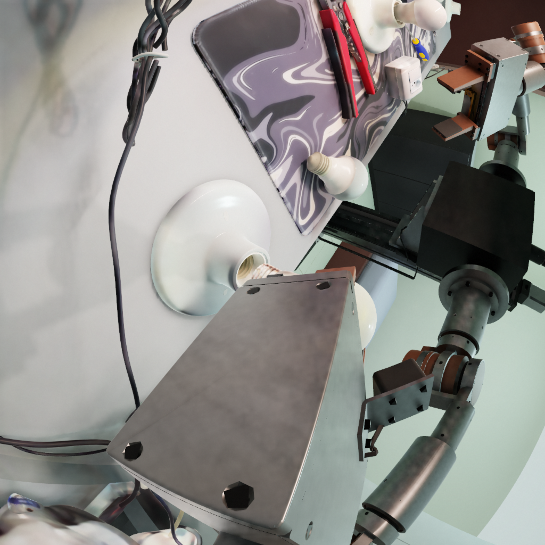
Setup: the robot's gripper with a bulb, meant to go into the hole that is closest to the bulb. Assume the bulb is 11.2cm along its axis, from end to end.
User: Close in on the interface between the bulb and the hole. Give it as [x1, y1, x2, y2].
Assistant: [220, 210, 320, 310]
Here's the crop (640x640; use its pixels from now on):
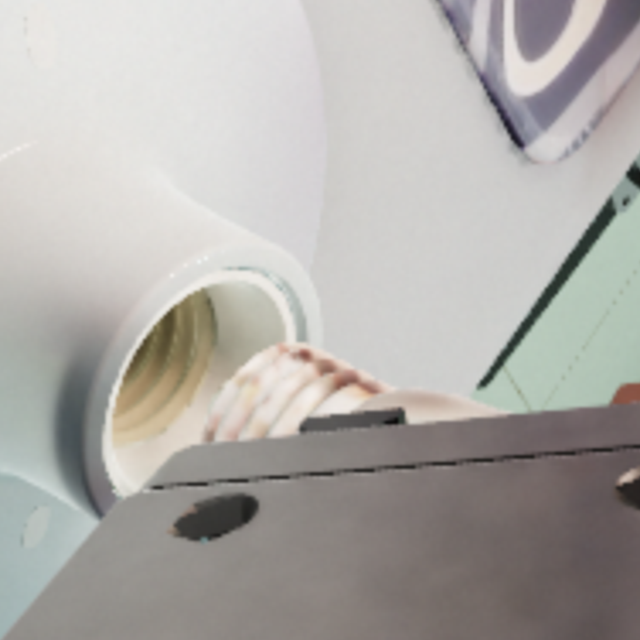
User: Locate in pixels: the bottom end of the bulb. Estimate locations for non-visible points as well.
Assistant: (225, 406)
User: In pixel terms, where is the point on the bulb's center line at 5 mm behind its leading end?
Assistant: (251, 421)
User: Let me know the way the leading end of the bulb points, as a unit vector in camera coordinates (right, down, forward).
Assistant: [-0.74, -0.40, 0.55]
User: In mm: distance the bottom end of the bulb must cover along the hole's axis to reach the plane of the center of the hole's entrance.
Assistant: 2.8 mm
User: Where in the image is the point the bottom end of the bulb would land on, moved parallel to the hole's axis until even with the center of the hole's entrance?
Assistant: (211, 398)
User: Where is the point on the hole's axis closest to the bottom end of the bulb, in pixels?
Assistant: (224, 405)
